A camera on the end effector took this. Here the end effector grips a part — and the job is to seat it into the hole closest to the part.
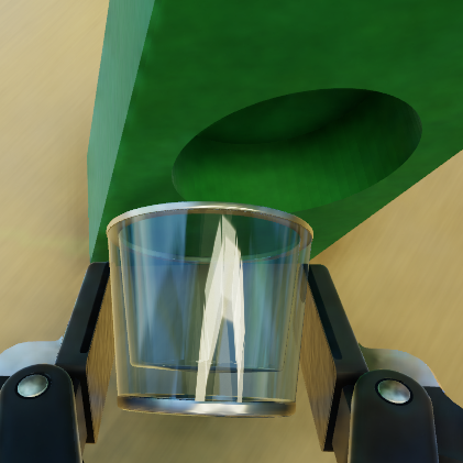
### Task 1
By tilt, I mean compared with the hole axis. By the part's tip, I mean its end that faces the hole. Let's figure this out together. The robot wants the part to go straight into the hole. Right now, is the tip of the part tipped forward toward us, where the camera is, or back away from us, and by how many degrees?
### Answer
Forward toward us, 4 degrees.

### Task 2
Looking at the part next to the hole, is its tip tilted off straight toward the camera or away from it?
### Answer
Its tip is tilted off toward the camera.

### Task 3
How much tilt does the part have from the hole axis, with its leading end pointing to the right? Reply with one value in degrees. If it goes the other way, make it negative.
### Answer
8

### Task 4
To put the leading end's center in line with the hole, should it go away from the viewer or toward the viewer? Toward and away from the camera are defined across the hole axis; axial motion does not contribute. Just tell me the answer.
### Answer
Toward

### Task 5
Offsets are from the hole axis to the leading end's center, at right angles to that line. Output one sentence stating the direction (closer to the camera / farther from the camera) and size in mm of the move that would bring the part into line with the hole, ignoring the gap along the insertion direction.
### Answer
Move it 12.7 mm closer to the camera.
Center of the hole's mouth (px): (292, 165)
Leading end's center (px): (208, 234)
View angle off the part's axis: 74°
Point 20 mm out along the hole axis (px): (310, 250)
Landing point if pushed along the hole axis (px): (204, 204)
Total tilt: 9°
